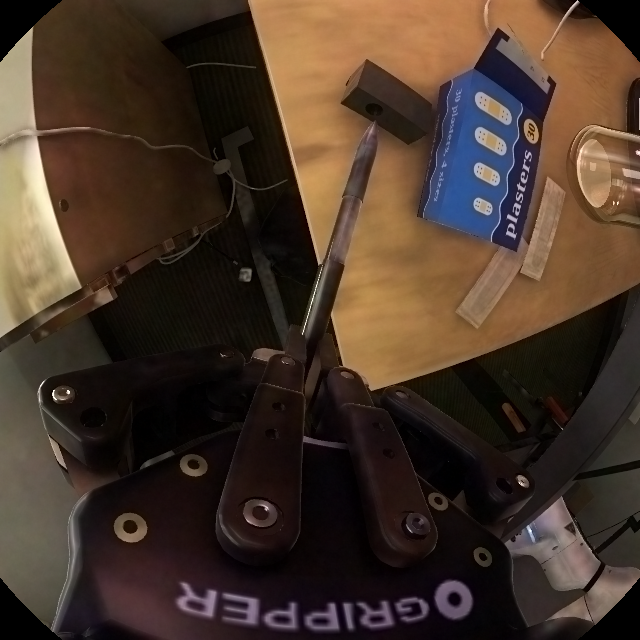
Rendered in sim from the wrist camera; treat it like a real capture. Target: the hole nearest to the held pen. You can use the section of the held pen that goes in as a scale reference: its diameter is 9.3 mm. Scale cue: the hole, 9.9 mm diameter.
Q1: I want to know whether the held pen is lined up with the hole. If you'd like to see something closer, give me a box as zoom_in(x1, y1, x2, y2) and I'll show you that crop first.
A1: zoom_in(330, 80, 430, 180)
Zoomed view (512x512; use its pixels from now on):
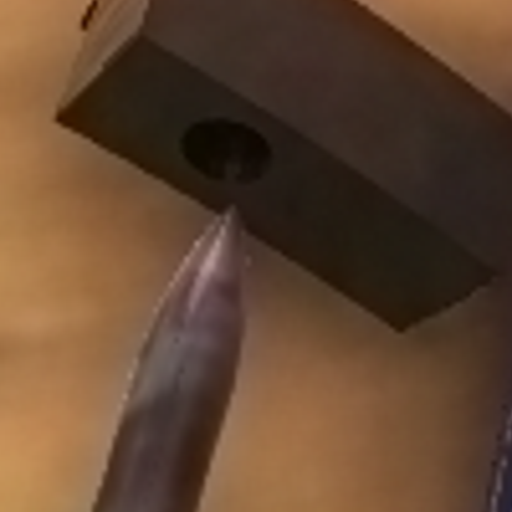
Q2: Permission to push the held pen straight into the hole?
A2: No. Swing the held pen's back end 4 deg toward the camera, pivoting on its leading end. Shift the held pen 2 mm left. Then guide it straight in.
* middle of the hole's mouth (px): (227, 151)
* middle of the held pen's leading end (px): (233, 210)
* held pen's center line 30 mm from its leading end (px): (168, 431)
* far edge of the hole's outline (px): (219, 181)
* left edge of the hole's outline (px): (180, 140)
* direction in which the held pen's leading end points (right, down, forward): [0.28, -0.96, -0.03]
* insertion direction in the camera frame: [0.26, -0.97, 0.04]
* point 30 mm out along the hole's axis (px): (173, 349)
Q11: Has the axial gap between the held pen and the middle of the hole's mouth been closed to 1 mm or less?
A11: no
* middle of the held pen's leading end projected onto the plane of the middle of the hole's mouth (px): (246, 158)
